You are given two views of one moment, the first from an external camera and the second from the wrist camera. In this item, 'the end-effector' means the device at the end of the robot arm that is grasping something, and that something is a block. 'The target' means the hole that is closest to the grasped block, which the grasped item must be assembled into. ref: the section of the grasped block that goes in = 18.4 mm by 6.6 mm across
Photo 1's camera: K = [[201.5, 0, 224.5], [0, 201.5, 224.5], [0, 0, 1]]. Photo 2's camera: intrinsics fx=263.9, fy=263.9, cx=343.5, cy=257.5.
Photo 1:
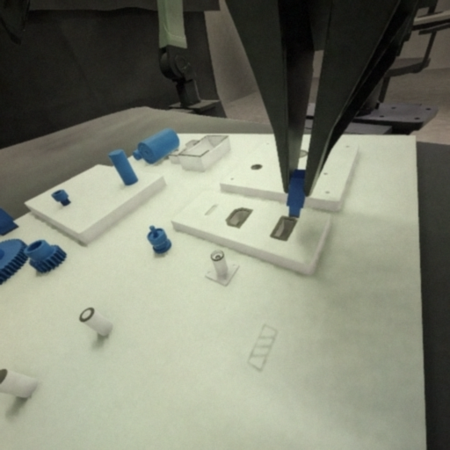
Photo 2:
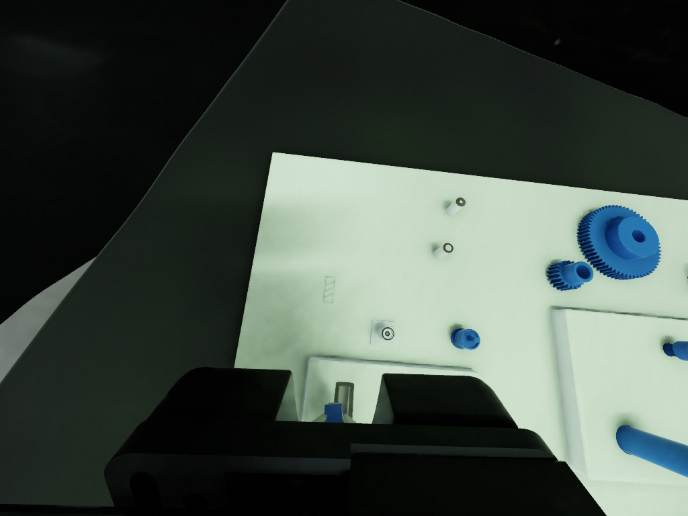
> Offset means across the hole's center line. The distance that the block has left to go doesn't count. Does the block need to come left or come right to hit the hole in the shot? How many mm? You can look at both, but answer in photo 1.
Left, 7.4 mm

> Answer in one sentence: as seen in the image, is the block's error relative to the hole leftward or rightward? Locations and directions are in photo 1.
Its error is rightward.

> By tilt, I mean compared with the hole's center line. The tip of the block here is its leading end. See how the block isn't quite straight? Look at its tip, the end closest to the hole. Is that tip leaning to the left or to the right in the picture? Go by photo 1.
Left

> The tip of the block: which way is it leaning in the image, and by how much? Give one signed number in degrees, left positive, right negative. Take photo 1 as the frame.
3°

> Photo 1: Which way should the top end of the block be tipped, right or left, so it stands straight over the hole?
It should be tipped left.

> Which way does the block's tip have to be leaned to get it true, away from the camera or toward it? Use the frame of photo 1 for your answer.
Toward

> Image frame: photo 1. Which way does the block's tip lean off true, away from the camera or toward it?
Away

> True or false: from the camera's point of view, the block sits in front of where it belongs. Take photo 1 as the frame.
False

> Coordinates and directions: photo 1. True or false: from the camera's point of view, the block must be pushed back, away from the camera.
False

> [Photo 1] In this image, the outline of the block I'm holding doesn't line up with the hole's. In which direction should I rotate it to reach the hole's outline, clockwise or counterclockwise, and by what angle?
Clockwise, 9°.

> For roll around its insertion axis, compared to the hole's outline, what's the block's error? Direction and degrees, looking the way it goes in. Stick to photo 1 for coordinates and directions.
Counterclockwise 9°
